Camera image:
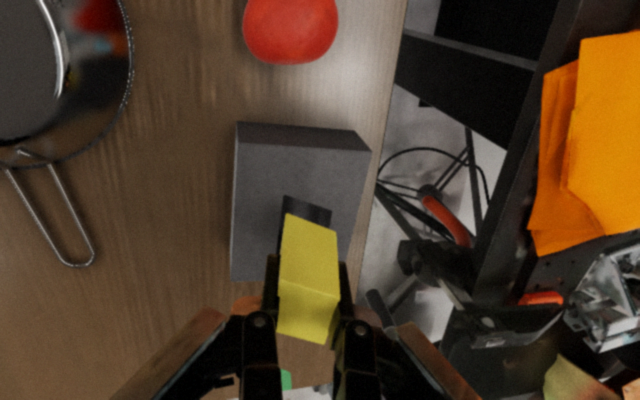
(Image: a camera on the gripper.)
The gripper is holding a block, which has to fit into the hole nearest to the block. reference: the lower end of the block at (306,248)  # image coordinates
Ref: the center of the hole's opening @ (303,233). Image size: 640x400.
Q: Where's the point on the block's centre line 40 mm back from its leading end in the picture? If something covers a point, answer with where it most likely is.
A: (304,315)
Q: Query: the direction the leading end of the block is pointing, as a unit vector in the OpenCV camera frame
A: [-0.01, -0.65, 0.76]
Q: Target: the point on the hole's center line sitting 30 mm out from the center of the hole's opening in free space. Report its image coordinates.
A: (314,267)
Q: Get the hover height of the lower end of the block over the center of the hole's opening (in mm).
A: 20.2 mm
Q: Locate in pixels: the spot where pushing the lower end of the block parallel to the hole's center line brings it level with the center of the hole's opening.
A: (299,226)
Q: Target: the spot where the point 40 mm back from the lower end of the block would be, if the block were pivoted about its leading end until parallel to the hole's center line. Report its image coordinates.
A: (322,304)
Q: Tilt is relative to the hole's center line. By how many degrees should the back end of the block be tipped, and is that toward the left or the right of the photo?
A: 13°, toward the right.
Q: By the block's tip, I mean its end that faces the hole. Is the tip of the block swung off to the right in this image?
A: Yes.
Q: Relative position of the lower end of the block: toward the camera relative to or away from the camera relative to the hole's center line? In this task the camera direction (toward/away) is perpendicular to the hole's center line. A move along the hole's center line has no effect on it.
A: toward
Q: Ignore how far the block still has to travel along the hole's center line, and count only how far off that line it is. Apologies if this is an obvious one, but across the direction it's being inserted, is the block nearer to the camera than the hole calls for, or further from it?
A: nearer
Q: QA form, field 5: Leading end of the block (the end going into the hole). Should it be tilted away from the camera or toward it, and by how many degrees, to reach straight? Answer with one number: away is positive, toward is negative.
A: 7°
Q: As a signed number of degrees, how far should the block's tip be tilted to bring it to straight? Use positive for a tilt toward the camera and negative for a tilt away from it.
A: -7°
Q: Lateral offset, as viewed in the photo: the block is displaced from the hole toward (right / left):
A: Left
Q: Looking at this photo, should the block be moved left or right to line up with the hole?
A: It should be moved right.
